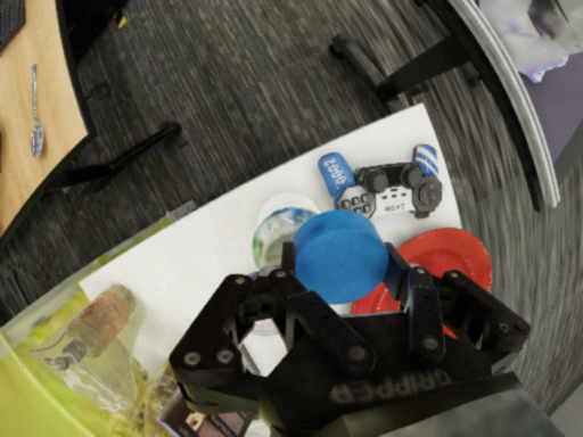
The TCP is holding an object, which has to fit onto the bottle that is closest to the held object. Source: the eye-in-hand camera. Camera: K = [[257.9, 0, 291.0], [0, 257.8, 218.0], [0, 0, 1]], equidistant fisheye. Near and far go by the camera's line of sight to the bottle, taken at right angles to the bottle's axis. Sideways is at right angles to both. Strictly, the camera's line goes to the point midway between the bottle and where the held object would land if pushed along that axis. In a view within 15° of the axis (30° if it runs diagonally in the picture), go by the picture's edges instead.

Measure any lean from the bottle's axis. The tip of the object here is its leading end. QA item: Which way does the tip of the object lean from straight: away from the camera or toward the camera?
The tip leans 15° toward the camera.

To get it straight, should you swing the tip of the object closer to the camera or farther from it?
farther

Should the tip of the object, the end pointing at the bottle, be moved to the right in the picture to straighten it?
No

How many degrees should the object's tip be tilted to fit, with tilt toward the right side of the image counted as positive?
-7°

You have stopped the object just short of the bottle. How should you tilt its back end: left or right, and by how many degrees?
Right, 7°

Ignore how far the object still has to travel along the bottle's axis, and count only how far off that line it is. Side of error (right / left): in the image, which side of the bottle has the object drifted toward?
Right

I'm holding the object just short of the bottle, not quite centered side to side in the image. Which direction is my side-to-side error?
Rightward.

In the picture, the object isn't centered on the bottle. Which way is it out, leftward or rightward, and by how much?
Rightward, 29 mm

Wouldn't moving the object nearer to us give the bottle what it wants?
No

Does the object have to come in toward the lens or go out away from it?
out
